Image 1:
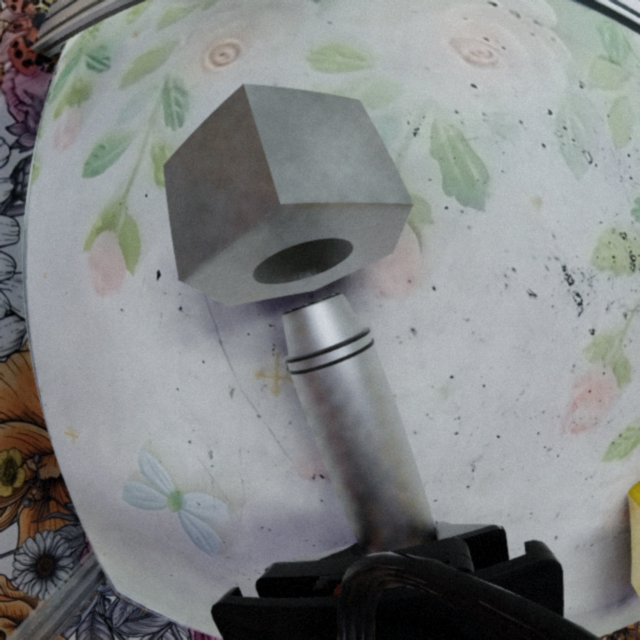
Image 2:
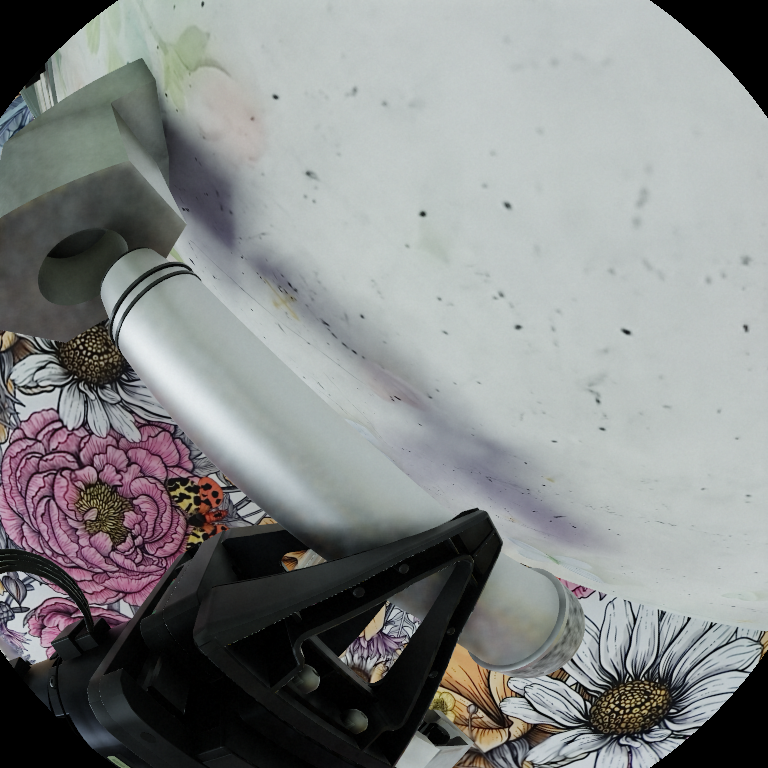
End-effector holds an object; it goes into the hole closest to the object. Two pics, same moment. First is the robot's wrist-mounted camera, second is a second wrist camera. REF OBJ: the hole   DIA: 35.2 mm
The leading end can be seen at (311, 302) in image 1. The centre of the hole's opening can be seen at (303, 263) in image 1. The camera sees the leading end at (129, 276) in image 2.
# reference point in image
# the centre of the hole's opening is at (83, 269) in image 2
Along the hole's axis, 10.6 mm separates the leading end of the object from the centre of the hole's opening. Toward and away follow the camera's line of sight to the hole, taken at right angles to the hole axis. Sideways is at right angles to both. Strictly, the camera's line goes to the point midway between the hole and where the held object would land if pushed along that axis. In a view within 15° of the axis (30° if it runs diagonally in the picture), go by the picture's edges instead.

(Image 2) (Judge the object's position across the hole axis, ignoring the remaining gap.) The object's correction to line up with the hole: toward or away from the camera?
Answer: Toward
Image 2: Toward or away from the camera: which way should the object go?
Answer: Toward the camera
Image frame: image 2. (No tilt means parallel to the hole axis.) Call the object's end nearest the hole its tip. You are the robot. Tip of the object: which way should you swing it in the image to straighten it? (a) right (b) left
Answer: a
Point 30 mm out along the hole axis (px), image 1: (330, 348)
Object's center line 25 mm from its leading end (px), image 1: (334, 364)
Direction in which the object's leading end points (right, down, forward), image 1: [-0.34, -0.94, -0.05]
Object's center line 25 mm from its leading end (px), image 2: (167, 324)
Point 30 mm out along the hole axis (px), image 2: (107, 339)
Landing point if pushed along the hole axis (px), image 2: (121, 255)
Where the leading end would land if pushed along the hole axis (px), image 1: (303, 276)
